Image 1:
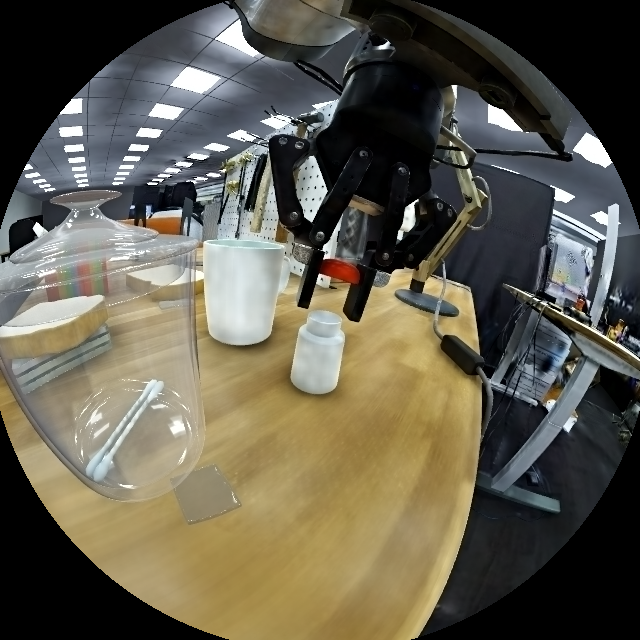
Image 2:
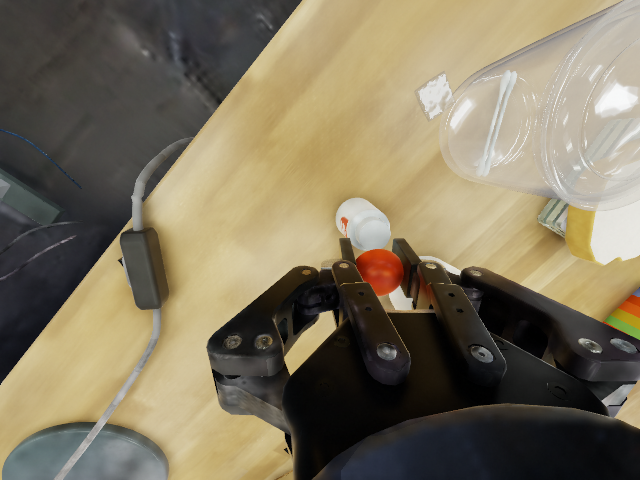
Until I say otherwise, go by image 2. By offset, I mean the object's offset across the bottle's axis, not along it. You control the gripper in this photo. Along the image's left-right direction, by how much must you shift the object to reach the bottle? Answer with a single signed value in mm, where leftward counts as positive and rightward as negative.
-6 mm
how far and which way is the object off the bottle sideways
6 mm left
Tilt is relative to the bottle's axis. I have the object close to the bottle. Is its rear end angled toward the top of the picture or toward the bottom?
Bottom
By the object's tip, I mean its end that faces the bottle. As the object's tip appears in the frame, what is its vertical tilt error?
Tip tilted up
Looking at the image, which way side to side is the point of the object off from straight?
Right
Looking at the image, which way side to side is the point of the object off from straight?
Right
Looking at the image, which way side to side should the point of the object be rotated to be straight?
Left
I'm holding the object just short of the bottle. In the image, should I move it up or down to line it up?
up
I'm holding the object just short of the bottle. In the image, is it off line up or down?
down
